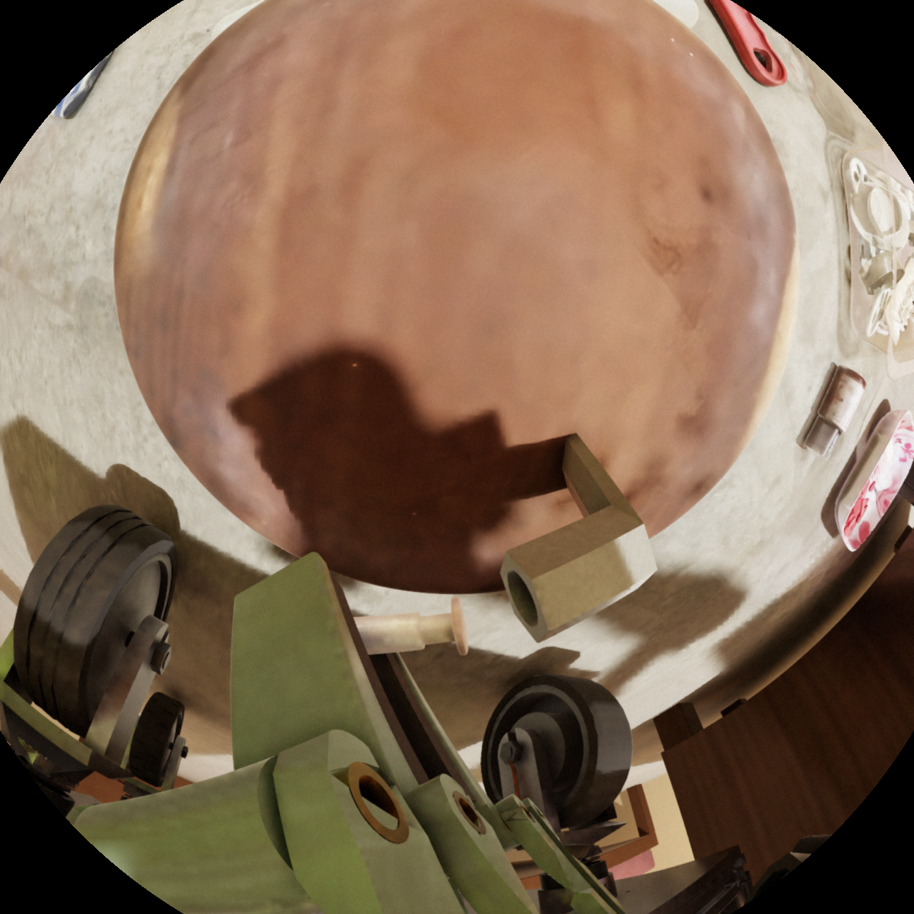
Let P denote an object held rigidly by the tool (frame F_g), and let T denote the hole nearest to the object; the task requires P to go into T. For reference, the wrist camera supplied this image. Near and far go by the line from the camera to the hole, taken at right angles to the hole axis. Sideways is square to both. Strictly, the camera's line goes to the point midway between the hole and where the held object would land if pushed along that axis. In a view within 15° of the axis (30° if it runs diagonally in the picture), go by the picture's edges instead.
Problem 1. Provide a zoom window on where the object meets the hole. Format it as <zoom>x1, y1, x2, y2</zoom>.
<zoom>320, 490, 610, 780</zoom>
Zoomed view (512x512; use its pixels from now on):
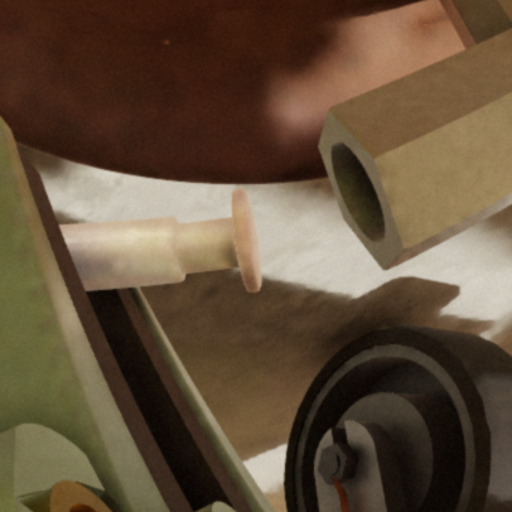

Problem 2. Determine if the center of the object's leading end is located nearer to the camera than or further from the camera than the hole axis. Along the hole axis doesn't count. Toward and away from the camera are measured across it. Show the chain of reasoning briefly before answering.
Leading end at x=256, y=238, hole at x=356, y=192
Gap along the axis ≈ 15.0 mm
Pushed straight in, it lands at x=362, y=194
Its miss has a component of 4.8 px nearer to the camera
Scale that way ≈ 2.22 px/mm
Offset = 4.8 / 2.22 = 2.2 mm
So: Nearer

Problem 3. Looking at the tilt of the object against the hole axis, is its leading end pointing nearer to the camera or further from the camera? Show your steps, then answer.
If it were straight, the object would be seen about 83° from end-on
It's seen about 94° from end-on
Its back end leans 94 - 83 = 11° further from the camera, so its leading end points nearer to the camera
So: Nearer

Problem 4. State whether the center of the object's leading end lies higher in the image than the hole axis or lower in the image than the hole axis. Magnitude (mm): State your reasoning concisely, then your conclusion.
Leading end at x=256, y=238, hole at x=356, y=192
Gap along the axis ≈ 15.0 mm
Pushed straight in, it lands at x=362, y=194
Its miss has a component of 3.9 px toward the bottom of the picture
Scale that way ≈ 7.35 px/mm
Offset = 3.9 / 7.35 = 0.5 mm
So: 0.5 mm lower

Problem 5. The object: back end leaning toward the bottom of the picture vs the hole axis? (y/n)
No
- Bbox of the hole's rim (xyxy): [331, 141, 385, 243]
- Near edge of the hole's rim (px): x=373, y=185
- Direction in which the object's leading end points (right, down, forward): [0.99, -0.17, -0.02]
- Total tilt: 18°
